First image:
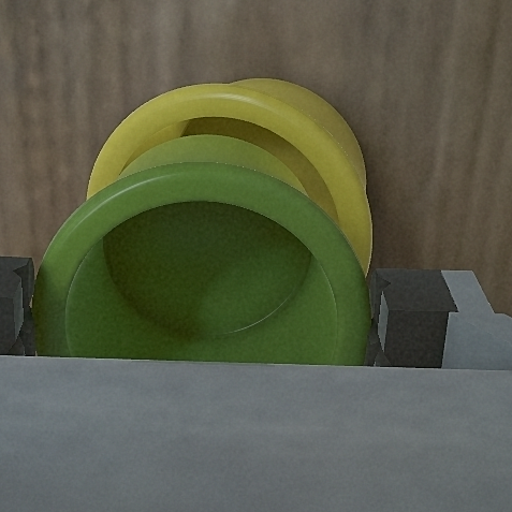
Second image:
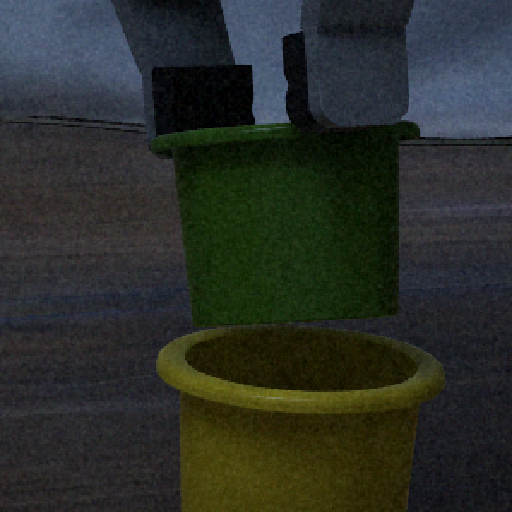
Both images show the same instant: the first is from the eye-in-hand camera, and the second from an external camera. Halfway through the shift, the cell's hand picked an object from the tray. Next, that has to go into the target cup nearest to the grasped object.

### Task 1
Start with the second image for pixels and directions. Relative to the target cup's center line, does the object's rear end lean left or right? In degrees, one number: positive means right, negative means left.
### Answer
-6.4
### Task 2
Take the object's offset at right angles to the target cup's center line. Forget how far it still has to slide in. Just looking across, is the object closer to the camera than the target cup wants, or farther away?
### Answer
closer
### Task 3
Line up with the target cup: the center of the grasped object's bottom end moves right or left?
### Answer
right
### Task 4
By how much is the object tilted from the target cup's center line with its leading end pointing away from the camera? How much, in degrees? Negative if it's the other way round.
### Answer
-13.3
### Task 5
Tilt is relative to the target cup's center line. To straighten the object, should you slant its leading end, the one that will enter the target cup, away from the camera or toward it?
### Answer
away
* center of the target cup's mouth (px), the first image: (222, 234)
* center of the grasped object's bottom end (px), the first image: (208, 239)
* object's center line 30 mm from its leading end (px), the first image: (202, 312)
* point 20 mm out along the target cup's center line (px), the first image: (190, 275)
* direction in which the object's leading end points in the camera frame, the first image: [-0.01, -0.42, 0.91]
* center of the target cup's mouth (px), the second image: (301, 358)
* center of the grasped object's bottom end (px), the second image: (295, 321)
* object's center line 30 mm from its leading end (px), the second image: (286, 163)
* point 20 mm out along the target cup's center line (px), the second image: (306, 256)
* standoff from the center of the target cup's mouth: 8 mm
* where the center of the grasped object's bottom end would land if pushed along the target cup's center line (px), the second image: (293, 360)
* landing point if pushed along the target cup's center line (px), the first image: (220, 225)
